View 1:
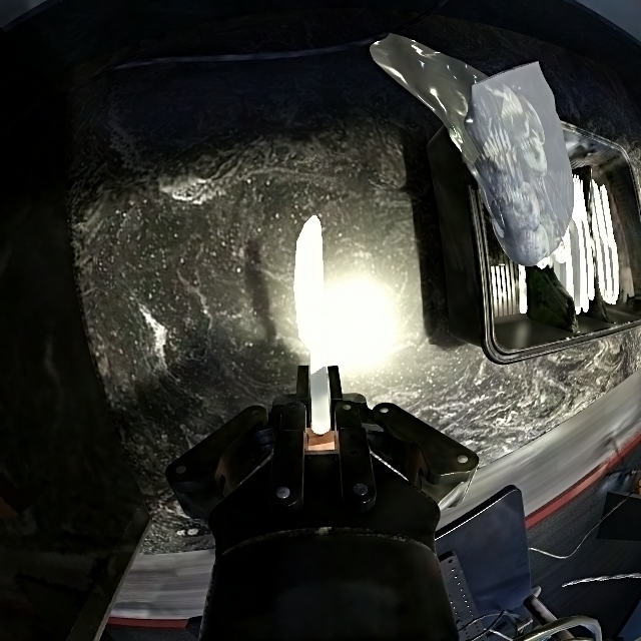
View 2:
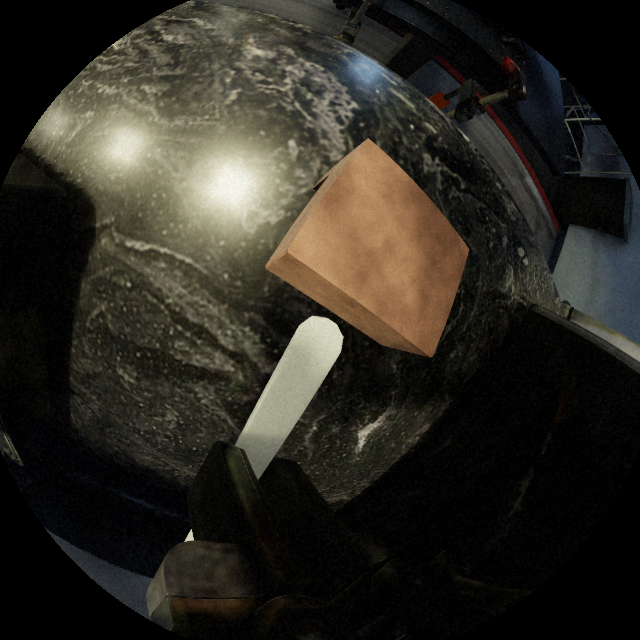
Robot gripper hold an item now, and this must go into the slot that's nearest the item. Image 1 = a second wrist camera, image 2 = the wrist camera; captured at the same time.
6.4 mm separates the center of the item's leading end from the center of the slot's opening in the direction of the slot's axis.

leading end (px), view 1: (321, 433)
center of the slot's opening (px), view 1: (314, 436)
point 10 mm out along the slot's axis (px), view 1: (313, 426)
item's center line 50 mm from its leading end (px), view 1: (317, 375)
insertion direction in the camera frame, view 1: [0.06, 0.90, 0.43]
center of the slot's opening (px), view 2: (350, 308)
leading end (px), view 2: (330, 320)
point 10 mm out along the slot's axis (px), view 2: (333, 341)
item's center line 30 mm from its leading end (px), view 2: (271, 427)
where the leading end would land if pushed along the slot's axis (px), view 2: (342, 298)
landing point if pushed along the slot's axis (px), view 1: (322, 439)

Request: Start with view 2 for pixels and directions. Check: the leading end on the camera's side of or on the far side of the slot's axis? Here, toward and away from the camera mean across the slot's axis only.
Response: camera's side

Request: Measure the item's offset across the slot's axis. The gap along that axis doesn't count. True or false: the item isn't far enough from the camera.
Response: True
